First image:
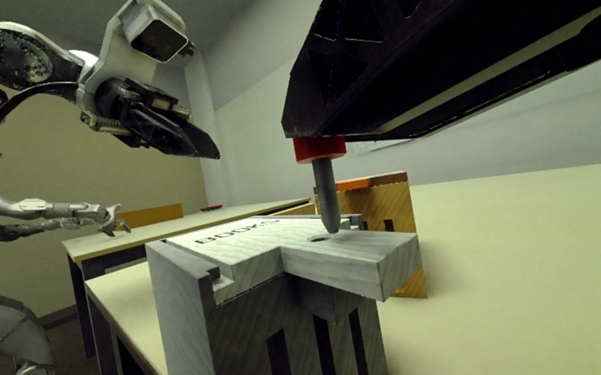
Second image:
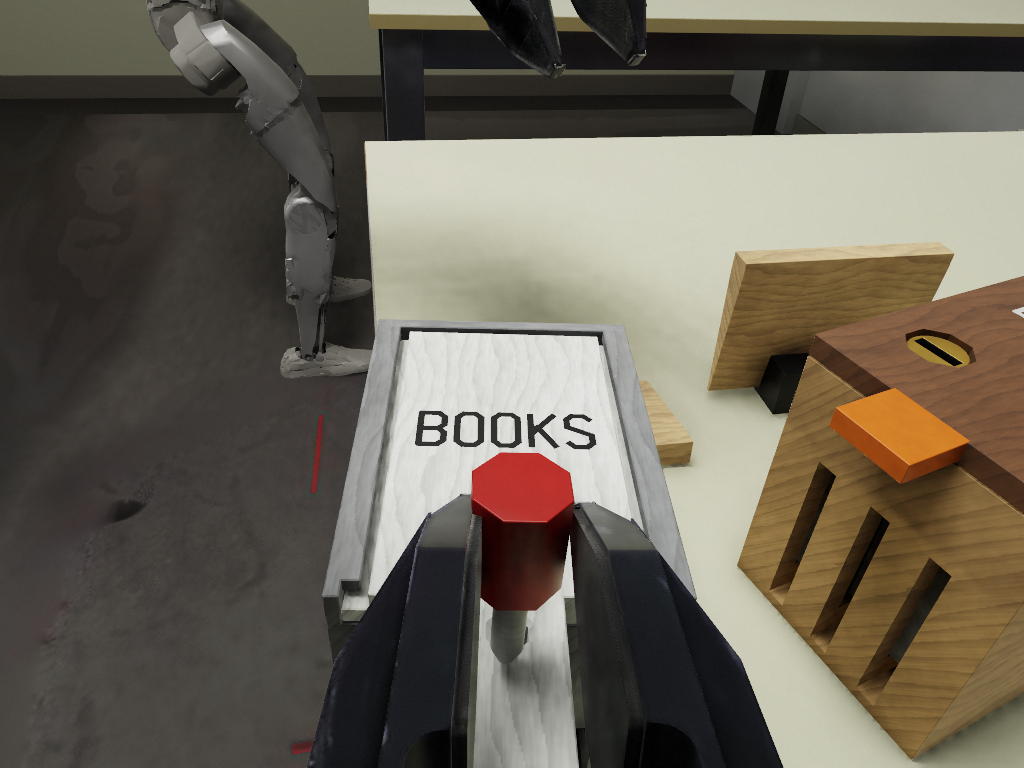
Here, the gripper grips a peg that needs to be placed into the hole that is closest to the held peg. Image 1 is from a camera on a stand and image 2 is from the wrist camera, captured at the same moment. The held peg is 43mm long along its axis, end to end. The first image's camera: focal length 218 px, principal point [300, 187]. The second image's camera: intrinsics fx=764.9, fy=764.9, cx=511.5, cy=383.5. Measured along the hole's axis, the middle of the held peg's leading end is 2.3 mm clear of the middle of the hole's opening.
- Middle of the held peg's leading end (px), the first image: [333, 232]
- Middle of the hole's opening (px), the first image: [320, 237]
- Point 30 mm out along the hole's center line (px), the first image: [304, 149]
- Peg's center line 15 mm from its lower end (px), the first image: [325, 184]
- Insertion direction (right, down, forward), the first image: [0.17, 0.99, 0.01]
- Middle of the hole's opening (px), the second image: [509, 630]
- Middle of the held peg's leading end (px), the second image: [505, 657]
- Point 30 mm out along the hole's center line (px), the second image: [517, 522]
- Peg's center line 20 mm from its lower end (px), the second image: [512, 585]
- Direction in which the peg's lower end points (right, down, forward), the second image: [-0.06, 0.81, 0.59]
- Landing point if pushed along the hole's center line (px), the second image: [505, 664]
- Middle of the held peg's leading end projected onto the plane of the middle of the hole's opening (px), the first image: [334, 240]

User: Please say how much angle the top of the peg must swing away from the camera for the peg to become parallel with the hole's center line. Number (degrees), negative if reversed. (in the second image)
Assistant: -1

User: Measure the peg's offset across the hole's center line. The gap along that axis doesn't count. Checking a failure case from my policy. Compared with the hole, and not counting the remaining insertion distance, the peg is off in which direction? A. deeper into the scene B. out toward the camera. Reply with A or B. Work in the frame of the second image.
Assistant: B

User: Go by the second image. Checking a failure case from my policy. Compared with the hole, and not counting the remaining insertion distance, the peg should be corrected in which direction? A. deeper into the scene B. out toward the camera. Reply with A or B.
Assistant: A

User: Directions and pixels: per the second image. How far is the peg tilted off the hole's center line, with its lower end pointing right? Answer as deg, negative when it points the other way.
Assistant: -1

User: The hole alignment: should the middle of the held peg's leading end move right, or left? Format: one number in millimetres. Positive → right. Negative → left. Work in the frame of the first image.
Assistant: -5
